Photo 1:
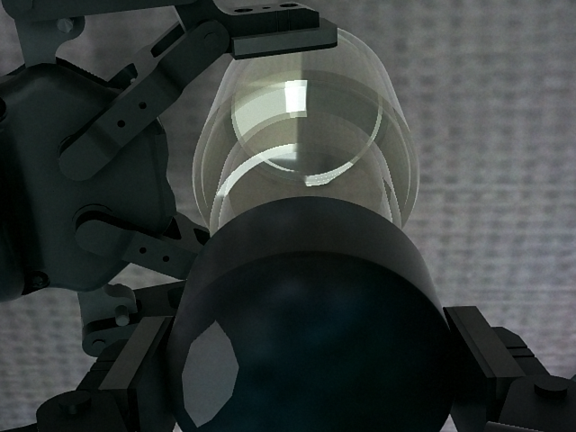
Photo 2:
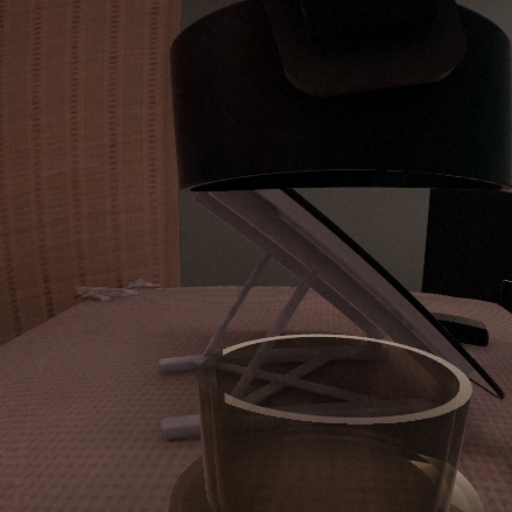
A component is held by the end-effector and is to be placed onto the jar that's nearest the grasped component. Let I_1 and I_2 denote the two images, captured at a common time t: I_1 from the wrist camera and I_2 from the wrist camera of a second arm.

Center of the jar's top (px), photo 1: x=305, y=232
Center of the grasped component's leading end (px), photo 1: x=308, y=311
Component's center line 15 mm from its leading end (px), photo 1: x=309, y=347
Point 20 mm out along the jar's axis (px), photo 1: x=305, y=269
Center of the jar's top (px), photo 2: x=335, y=367
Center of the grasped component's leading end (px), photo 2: x=346, y=180
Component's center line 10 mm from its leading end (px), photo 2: x=344, y=130
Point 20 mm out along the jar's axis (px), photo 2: x=340, y=270
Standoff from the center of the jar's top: 38 mm
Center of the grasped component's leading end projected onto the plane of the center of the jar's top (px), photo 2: x=337, y=366
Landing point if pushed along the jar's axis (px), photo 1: x=308, y=233
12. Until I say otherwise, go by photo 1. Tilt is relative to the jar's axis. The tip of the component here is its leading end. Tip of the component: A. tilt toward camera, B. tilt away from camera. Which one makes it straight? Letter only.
A
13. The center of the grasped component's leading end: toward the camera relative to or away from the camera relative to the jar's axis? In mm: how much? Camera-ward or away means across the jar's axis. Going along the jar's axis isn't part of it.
0 mm
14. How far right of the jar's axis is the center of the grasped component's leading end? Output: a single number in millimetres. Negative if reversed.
1
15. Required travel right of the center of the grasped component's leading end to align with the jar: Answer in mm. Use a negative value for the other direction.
-1
